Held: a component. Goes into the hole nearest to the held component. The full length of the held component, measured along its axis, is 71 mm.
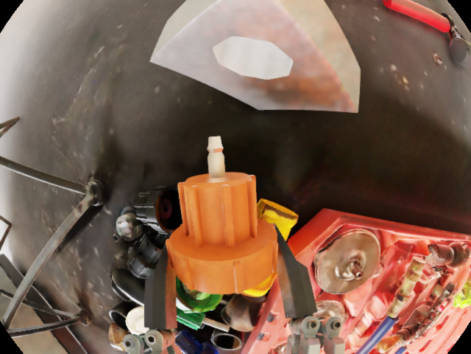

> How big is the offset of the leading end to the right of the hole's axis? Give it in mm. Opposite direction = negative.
-9.4

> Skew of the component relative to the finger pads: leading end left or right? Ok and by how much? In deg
Left, 1°

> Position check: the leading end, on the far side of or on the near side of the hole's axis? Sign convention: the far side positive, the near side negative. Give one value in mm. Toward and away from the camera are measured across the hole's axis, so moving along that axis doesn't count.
6.2

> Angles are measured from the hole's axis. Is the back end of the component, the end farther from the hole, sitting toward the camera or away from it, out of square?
Away from it

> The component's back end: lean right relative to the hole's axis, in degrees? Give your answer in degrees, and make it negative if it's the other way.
17

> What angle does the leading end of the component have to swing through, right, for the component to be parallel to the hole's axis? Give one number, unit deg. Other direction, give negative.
17
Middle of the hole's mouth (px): [252, 60]
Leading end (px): [214, 136]
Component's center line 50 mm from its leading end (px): [221, 229]
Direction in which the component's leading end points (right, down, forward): [-0.06, -0.99, -0.16]
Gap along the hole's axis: 43.5 mm
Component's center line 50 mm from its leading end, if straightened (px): [195, 228]
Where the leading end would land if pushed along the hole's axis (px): [233, 61]
